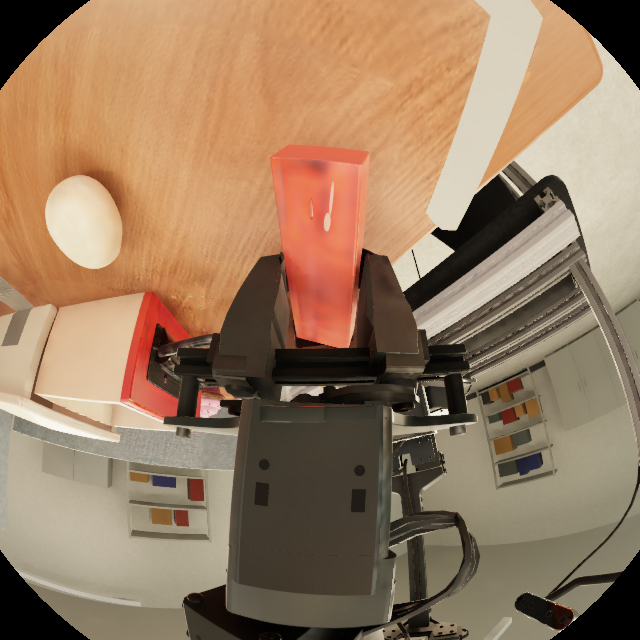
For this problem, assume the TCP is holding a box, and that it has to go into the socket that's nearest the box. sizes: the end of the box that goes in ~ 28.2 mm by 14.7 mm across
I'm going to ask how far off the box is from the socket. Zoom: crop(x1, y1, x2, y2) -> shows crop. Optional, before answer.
crop(180, 60, 490, 370)
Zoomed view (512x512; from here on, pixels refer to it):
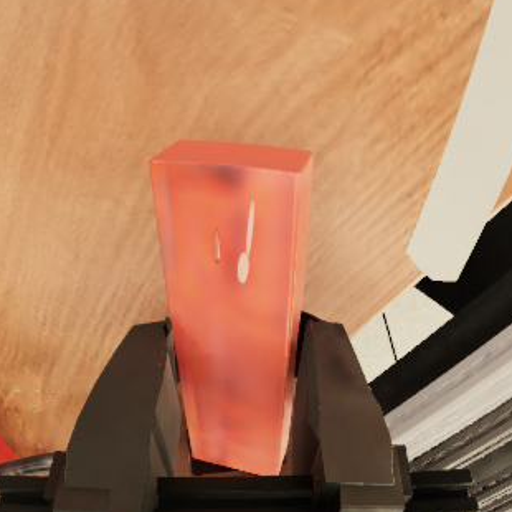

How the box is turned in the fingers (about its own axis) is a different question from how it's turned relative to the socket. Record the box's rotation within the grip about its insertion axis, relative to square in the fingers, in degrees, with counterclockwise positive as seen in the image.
-17.8°

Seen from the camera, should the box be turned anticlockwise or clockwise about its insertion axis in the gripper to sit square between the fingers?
Anticlockwise

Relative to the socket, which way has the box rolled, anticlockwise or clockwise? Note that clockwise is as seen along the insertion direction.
Clockwise

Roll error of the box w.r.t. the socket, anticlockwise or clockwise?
Clockwise

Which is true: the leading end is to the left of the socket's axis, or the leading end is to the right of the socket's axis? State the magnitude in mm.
Right, 2 mm

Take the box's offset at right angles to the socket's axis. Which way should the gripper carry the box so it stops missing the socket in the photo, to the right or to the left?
It should carry it to the left.

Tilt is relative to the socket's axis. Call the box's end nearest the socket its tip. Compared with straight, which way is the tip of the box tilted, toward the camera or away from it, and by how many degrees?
Toward the camera, 6.5°

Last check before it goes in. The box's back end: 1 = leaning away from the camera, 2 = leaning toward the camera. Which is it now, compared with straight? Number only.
1

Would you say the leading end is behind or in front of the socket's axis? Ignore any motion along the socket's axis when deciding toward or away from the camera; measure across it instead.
In front

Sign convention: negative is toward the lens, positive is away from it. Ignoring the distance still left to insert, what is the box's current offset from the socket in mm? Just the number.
-3
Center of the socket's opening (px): (235, 446)
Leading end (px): (240, 451)
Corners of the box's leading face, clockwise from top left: (206, 424), (288, 444), (276, 481), (191, 458)
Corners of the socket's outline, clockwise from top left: (185, 429), (277, 418), (287, 464), (190, 476)
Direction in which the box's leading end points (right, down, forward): [0.01, 0.61, 0.80]
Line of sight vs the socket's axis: 28.6 deg
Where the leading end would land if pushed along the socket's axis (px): (240, 453)
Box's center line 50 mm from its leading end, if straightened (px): (243, 347)
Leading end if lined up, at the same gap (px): (235, 444)
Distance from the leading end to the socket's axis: 3 mm
